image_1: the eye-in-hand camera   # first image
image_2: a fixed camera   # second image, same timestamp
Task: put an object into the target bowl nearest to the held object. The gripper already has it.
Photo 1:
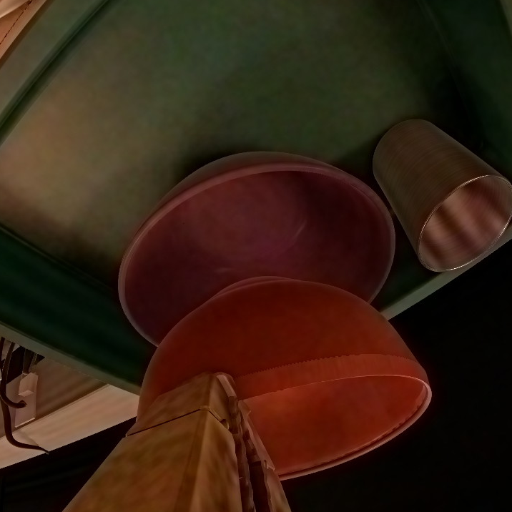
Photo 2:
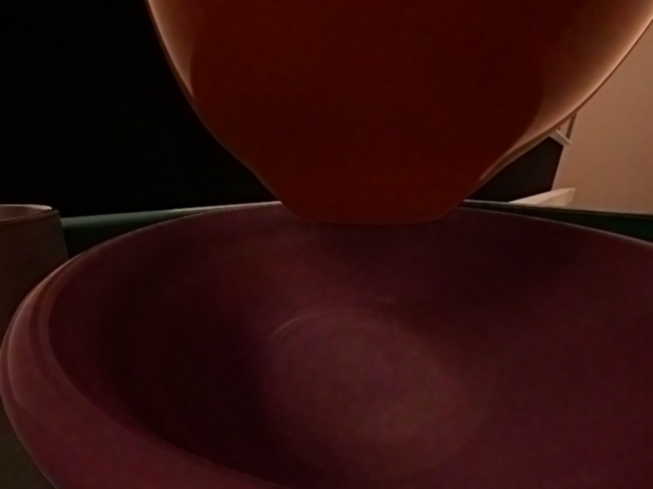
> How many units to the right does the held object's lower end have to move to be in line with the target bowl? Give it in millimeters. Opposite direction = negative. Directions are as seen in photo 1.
6.9
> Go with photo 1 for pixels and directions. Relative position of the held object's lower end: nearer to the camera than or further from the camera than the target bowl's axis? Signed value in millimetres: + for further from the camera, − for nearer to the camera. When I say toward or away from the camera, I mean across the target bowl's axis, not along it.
16.2
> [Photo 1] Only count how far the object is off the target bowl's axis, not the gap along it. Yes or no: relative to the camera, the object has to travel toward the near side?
Yes
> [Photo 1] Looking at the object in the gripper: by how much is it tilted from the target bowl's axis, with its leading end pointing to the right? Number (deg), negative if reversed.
0
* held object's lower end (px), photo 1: (257,312)
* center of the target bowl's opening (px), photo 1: (264,289)
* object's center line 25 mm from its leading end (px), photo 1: (266,349)
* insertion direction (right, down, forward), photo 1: [-0.09, -0.68, 0.73]
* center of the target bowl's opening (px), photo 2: (363,223)
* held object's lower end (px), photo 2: (363,210)
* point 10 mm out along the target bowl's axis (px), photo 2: (364,196)
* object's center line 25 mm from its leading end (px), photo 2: (365,150)
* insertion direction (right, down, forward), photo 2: [0.00, 0.96, 0.29]
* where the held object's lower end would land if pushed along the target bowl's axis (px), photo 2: (362,215)
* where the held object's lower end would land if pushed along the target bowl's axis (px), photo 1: (256,309)
